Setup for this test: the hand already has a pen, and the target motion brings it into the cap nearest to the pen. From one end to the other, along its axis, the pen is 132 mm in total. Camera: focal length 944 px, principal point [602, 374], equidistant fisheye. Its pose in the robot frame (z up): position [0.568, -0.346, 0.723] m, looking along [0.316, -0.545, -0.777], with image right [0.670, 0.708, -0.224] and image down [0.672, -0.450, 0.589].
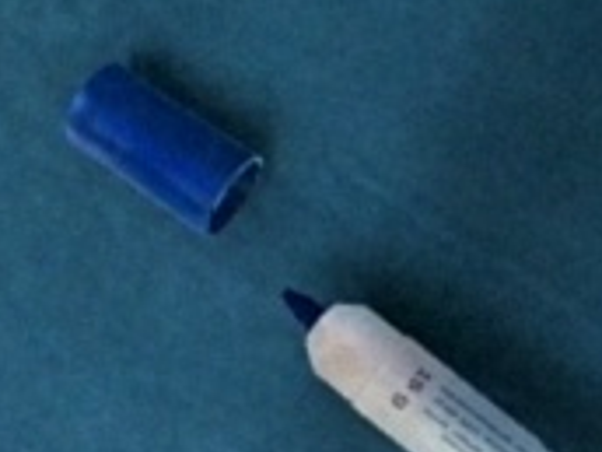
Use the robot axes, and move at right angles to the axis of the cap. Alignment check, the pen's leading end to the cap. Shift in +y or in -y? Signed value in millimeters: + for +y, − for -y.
9.0

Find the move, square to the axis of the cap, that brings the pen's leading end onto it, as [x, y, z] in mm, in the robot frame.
[-2.2, 9.0, -1.8]

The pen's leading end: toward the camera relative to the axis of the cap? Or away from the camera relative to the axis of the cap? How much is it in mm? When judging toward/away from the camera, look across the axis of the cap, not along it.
Unclear from this view: probably between 1.0 mm away and 12.0 mm away. A closer look or another angle would help.

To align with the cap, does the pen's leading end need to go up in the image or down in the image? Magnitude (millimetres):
up, 8.0 mm

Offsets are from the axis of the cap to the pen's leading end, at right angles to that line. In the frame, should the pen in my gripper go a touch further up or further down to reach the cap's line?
up

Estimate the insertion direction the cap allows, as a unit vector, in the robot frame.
[-0.97, -0.23, 0.00]

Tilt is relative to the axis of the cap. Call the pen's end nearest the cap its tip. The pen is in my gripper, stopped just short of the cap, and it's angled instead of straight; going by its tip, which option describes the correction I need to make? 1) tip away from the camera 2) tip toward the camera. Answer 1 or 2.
2

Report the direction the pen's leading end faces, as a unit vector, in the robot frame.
[-0.97, -0.23, -0.13]

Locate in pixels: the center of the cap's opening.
[234, 197]

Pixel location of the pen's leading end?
[284, 293]

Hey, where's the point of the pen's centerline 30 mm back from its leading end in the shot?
[428, 410]

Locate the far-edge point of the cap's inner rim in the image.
[242, 204]

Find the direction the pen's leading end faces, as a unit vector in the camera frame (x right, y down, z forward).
[-0.78, -0.62, -0.08]

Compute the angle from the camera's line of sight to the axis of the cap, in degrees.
76°

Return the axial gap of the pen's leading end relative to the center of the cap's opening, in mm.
14.5 mm

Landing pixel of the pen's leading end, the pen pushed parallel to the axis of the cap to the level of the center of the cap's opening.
[212, 243]

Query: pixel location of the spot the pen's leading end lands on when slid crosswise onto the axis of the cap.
[308, 248]
